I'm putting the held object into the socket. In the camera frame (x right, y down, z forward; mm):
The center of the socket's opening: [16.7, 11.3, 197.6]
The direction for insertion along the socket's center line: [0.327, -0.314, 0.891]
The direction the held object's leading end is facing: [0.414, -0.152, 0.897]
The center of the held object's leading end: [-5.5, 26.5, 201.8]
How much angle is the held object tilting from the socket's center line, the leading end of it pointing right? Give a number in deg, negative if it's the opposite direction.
6
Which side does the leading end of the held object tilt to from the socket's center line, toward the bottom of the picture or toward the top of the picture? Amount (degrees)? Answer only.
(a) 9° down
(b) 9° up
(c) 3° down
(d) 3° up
a
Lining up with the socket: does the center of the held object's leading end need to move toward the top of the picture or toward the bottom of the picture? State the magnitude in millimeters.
up, 15.7 mm
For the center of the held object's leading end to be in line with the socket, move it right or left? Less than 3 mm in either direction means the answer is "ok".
right
